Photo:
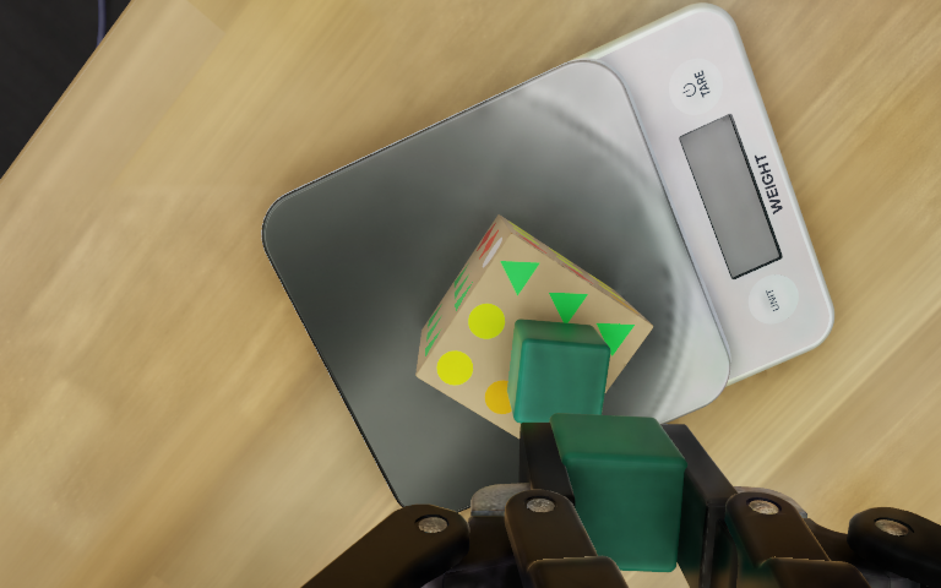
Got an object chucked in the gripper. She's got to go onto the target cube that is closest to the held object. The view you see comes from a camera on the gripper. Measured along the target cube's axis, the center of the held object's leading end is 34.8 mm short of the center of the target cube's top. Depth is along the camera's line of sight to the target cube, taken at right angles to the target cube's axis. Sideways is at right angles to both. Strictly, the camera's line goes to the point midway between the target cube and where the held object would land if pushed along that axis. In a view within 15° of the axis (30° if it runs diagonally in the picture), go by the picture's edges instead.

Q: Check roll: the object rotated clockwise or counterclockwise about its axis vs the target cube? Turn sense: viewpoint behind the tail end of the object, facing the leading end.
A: counterclockwise

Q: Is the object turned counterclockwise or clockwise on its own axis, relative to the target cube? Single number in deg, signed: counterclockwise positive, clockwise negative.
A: 3

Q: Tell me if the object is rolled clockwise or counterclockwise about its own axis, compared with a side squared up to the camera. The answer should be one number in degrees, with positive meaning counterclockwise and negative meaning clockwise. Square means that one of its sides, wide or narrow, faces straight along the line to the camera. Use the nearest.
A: -26

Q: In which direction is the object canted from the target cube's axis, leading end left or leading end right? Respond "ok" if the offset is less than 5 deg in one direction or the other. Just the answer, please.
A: ok

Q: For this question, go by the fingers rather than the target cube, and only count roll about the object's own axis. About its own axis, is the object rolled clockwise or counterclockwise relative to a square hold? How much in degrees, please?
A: 2 deg clockwise

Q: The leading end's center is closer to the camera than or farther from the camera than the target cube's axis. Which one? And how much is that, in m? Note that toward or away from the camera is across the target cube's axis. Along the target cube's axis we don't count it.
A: 0.0076 m farther

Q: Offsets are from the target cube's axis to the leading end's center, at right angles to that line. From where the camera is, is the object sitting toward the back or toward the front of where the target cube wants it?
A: back

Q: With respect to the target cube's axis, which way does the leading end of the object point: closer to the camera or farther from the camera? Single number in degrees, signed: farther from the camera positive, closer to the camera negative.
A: 2

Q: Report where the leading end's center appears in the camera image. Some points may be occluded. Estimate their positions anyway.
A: (598, 463)

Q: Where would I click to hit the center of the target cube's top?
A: (562, 386)

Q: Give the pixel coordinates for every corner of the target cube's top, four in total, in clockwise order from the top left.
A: (523, 340), (612, 347), (600, 431), (513, 424)

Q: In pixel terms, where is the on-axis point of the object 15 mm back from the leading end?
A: (611, 492)

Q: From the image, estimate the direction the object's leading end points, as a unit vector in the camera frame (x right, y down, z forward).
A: [0.00, -0.19, 0.98]

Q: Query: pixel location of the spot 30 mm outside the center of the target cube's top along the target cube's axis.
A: (582, 428)

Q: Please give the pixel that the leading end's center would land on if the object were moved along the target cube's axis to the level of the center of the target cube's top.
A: (573, 408)
